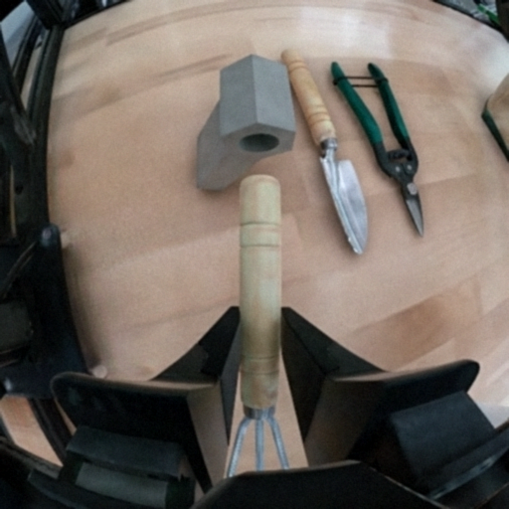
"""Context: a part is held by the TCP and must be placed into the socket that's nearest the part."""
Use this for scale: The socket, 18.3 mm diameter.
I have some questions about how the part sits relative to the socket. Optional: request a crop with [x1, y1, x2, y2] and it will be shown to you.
[110, 60, 360, 310]
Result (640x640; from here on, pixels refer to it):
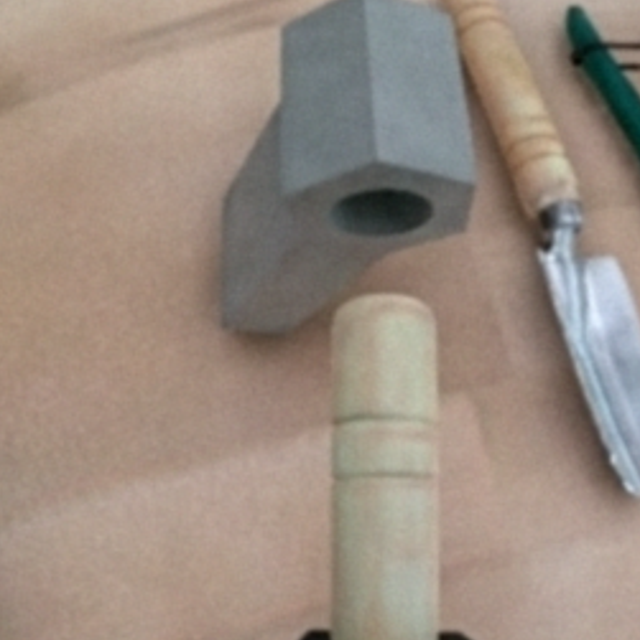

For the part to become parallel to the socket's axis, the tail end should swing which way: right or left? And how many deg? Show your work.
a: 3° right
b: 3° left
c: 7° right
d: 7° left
Leading end at x=383, y=304
50 mm back along its center line: x=383, y=610
If it were straight, that would be at x=402, y=609
The difference has a component of 18.9 px left
At about 6.32 px/mm, that's 18.9 / 6.32 = 3.0 mm
Its tail end leans asin(3.0 / 50) = 3° that way, so its leading end points right
=> a

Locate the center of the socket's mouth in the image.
x=381, y=214

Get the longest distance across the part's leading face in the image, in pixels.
91 px

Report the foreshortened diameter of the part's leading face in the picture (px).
30 px

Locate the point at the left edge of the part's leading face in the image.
x=338, y=305

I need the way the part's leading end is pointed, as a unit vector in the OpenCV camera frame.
[0.00, -1.00, 0.05]

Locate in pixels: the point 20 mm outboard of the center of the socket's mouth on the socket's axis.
x=388, y=320

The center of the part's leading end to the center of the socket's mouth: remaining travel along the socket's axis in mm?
17.1 mm

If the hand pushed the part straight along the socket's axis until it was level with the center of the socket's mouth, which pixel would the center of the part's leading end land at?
x=377, y=214

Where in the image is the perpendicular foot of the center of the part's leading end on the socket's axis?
x=387, y=304
